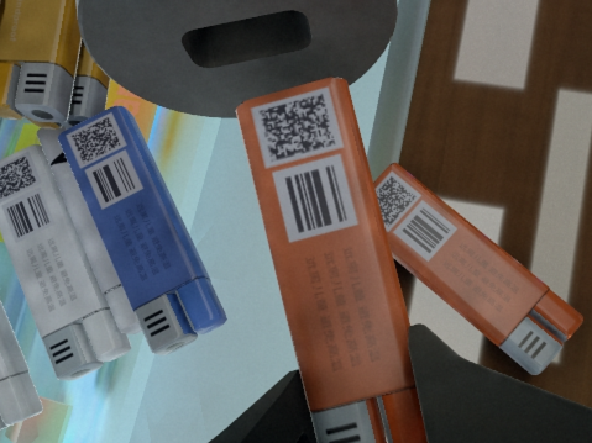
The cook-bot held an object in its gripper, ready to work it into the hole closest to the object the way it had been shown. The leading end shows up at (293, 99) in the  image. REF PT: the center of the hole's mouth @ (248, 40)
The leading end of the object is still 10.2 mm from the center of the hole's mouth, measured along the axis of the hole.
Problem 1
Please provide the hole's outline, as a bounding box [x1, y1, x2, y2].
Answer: [175, 6, 314, 70]
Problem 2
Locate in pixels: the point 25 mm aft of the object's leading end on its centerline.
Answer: (320, 207)
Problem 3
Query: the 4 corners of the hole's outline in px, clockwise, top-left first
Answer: (175, 33), (304, 6), (314, 47), (198, 70)
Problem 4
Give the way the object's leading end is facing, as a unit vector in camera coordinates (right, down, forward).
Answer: [-0.25, -0.97, 0.07]
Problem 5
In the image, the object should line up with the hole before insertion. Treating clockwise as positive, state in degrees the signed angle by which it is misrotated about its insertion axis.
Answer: -2°
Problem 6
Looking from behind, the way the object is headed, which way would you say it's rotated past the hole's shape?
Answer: Counterclockwise.
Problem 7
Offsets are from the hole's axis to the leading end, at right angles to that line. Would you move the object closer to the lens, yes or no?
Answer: Yes
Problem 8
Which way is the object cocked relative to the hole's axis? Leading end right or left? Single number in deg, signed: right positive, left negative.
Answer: -4
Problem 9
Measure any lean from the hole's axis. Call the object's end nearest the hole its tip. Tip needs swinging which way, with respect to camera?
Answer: Away from the camera.
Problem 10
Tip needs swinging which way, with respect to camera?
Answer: Away from the camera.
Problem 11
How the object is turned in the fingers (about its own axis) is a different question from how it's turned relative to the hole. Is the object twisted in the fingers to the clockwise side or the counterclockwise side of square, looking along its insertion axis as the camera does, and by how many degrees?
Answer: the clockwise side, 4 degrees
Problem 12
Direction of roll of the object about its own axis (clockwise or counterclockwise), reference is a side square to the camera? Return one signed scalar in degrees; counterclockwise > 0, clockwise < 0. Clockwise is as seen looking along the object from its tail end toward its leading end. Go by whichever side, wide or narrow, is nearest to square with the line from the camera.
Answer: 6
